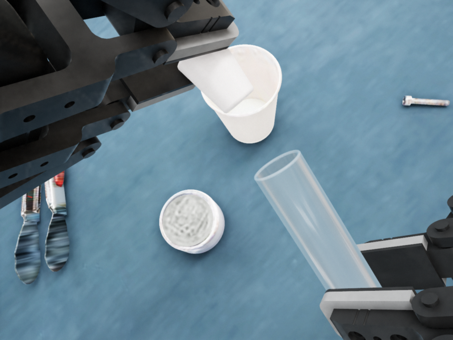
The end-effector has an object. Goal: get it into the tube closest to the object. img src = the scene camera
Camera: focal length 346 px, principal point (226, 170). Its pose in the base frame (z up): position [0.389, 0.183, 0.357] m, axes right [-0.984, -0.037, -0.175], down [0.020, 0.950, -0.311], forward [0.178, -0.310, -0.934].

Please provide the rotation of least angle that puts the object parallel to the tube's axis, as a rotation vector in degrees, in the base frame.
[-4, -7, -6]
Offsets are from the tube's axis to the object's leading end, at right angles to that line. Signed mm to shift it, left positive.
0.9 mm
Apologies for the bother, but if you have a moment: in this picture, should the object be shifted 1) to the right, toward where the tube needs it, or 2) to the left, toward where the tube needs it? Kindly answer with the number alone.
2
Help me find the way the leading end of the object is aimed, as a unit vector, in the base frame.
[-0.61, 0.68, -0.42]
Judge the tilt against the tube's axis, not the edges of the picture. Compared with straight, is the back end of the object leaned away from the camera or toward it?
Away from the camera
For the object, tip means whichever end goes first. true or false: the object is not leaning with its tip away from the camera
true
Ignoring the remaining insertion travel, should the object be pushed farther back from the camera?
No.
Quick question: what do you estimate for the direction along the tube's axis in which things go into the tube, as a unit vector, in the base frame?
[-0.48, 0.70, -0.53]
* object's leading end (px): (240, 101)
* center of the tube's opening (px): (276, 164)
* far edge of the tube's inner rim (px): (273, 159)
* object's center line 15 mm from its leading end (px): (215, 72)
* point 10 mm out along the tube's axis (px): (263, 143)
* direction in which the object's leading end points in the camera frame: [0.65, 0.76, 0.07]
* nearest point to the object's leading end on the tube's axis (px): (238, 103)
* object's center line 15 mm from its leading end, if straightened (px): (219, 68)
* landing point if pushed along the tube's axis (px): (276, 160)
